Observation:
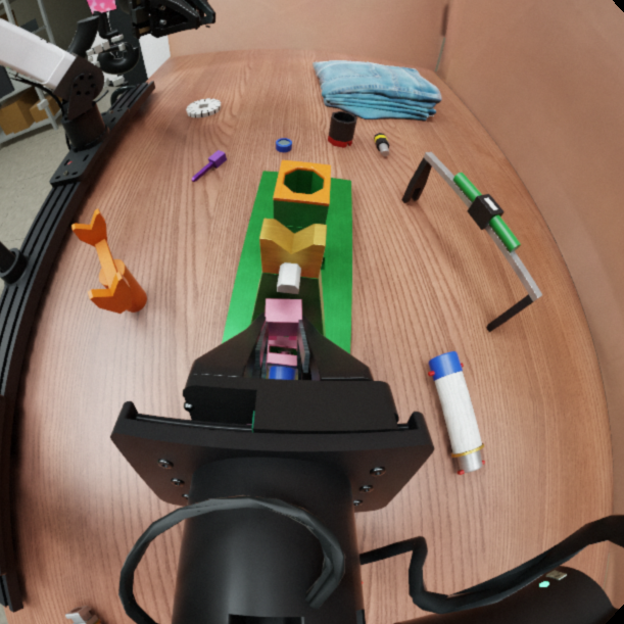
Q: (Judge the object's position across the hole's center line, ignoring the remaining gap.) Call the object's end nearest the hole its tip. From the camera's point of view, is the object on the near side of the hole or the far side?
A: The far side.

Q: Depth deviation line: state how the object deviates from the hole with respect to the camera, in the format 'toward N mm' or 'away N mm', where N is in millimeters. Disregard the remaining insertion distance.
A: away 6.8 mm

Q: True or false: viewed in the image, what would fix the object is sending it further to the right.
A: True

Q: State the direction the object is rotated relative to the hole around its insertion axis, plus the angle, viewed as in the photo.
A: counterclockwise, 6.4°

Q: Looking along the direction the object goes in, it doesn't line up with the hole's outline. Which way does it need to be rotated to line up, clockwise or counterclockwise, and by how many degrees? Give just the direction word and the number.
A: clockwise 6.4

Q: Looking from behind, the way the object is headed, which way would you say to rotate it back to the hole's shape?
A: Clockwise.
